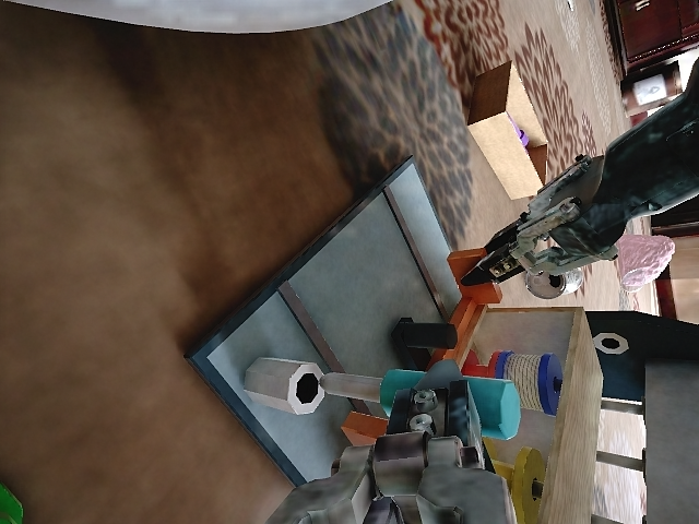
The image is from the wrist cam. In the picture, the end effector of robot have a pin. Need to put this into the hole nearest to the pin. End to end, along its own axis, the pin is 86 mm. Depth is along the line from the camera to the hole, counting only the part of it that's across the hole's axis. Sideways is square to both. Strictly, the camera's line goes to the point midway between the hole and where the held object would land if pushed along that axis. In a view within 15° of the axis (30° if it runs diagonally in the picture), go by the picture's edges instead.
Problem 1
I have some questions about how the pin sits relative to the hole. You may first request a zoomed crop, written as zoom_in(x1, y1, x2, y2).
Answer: zoom_in(250, 330, 370, 450)
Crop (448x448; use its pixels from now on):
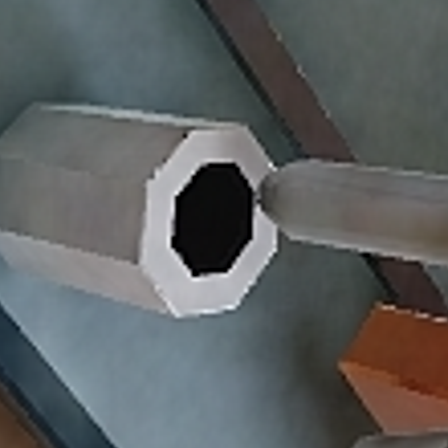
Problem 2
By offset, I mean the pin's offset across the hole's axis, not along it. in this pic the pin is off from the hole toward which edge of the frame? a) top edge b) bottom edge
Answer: a
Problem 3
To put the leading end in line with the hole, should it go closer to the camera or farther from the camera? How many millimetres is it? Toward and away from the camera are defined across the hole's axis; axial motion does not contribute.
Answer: 6.1 mm closer
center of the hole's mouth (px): (214, 218)
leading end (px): (271, 194)
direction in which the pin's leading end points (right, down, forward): [-0.73, 0.12, 0.67]
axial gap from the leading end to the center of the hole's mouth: 2.7 mm
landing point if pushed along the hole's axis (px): (256, 191)
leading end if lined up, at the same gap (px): (228, 221)
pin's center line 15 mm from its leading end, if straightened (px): (356, 209)
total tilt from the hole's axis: 1 deg
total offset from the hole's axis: 7.3 mm
